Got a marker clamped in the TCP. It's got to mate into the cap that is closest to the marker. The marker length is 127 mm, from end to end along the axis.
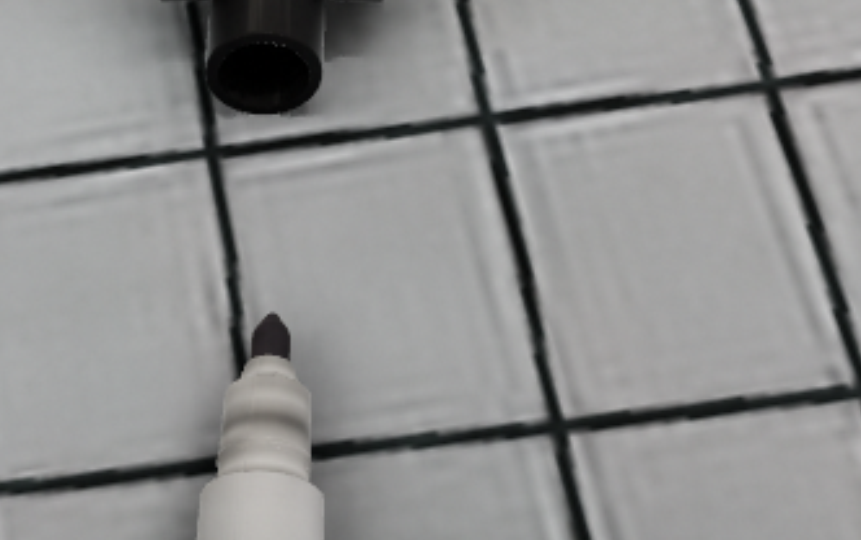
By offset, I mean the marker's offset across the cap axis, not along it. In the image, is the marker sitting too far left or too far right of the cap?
Right
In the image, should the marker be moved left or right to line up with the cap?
Left
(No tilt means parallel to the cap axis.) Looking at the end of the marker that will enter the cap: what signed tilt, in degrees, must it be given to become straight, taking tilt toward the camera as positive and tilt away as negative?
3°
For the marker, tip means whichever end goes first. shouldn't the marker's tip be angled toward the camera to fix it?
yes
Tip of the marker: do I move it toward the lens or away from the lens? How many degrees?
Toward the lens, 3°
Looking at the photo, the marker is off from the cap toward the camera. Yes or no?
No
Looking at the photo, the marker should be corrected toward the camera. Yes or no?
Yes
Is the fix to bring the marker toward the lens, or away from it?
Toward the lens, 3 mm.
